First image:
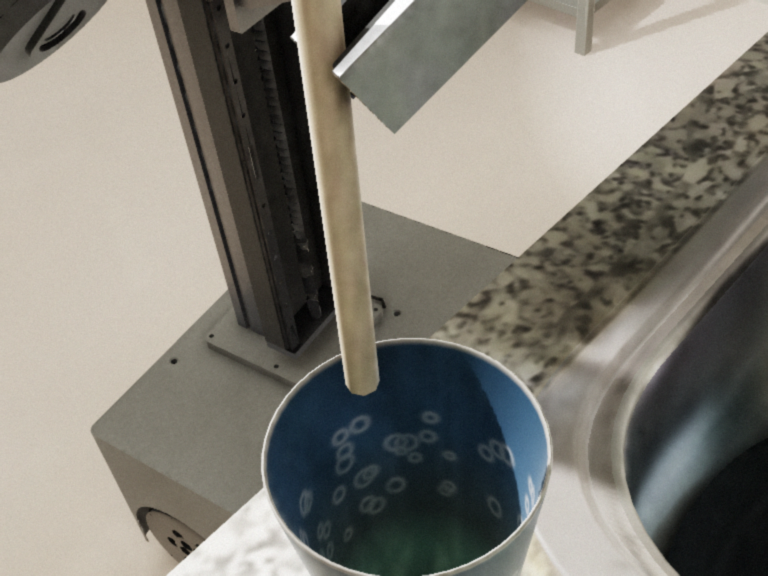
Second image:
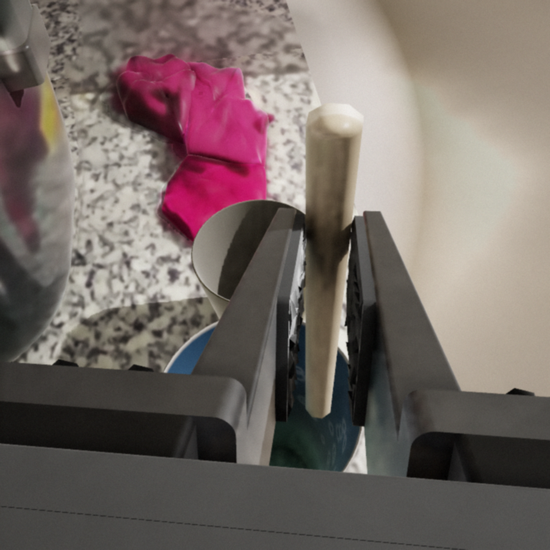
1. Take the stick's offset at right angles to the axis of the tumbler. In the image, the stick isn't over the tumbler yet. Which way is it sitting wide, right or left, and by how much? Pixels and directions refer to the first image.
Left, 10.6 mm

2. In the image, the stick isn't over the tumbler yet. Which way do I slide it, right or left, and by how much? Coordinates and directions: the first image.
Right, 10.6 mm

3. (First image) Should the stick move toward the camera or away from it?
toward

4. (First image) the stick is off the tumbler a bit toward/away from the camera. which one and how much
away, 23.3 mm
